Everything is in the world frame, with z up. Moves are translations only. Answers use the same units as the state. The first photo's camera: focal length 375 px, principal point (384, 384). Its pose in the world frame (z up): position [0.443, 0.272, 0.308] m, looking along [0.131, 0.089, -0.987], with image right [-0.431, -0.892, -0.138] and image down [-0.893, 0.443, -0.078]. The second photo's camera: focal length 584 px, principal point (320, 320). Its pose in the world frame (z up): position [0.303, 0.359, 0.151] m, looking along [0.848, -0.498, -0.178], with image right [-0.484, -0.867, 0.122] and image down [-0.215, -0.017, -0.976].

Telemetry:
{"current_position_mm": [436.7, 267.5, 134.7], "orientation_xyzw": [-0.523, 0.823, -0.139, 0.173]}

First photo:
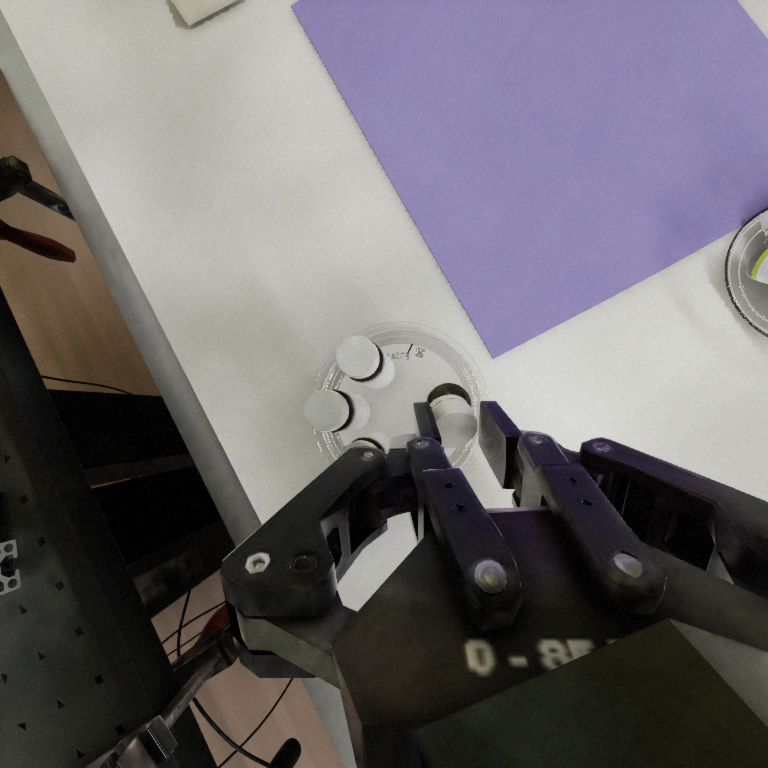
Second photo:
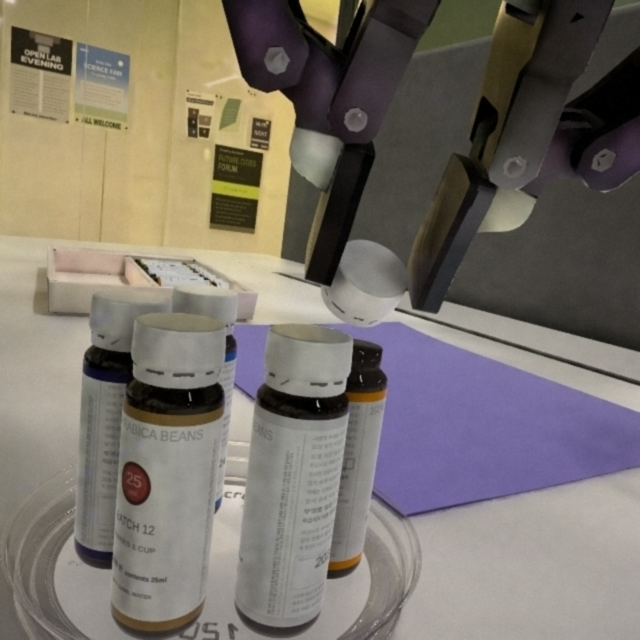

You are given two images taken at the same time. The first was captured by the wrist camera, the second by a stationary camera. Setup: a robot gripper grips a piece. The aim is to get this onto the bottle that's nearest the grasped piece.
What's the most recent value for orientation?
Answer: [-0.523, 0.823, -0.139, 0.173]
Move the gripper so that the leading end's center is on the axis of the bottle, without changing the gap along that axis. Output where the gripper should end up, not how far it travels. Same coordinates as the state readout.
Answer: [439.4, 264.3, 134.7]
